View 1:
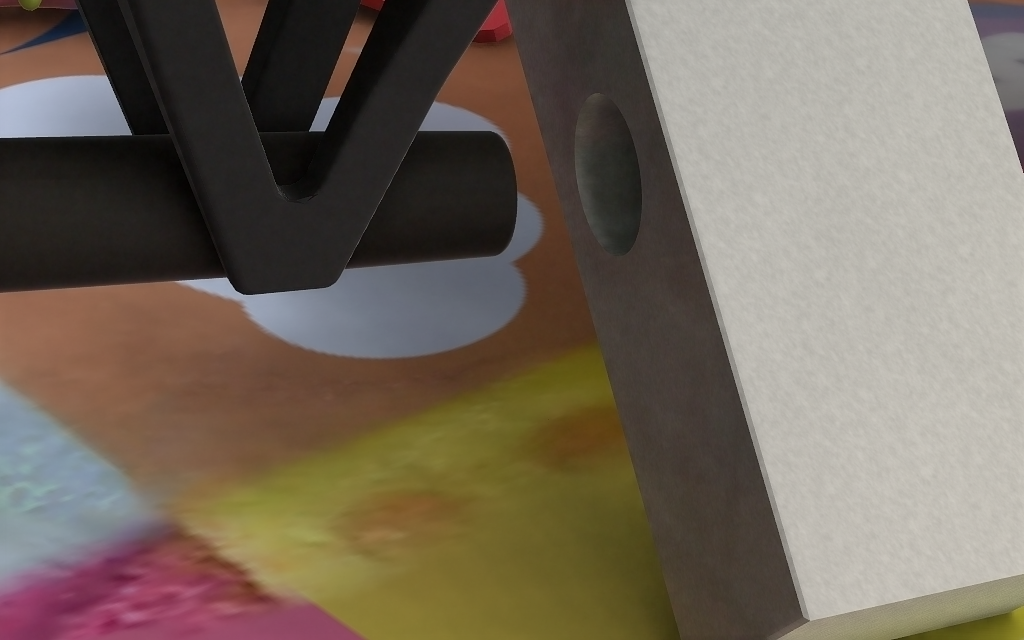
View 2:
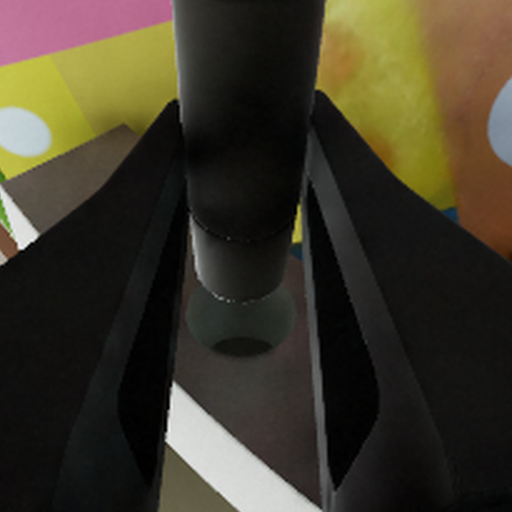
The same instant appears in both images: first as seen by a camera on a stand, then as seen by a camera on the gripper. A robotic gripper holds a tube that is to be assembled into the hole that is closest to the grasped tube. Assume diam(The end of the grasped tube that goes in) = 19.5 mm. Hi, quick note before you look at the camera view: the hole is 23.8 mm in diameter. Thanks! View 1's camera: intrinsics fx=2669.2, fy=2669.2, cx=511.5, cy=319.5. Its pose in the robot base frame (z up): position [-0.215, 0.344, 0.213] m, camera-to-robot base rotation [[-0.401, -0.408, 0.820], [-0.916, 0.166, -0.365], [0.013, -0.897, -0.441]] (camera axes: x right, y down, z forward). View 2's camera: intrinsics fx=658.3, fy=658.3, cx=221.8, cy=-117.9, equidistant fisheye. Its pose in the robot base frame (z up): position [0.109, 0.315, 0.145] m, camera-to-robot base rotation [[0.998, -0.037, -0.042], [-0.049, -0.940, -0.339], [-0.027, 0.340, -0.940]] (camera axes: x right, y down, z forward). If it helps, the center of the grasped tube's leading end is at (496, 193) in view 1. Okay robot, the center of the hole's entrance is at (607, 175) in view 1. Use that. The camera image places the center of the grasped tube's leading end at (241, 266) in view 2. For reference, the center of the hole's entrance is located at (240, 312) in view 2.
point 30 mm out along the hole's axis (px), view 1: (412, 204)
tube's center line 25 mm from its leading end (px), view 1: (329, 200)
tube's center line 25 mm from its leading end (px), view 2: (243, 194)
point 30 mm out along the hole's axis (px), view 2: (239, 228)
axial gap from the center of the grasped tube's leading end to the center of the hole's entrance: 1.72 cm
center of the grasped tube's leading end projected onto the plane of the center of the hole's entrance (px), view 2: (241, 311)
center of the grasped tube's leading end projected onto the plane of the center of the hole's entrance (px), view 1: (606, 176)

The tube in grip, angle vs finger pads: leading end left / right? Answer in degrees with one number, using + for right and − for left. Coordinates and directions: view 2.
-0.2

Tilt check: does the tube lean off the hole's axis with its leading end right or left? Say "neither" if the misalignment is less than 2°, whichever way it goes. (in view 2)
neither

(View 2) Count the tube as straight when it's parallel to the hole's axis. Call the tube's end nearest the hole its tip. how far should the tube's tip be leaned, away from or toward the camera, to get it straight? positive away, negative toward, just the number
-5.6°

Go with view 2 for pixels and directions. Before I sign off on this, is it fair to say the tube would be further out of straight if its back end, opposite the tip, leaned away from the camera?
No
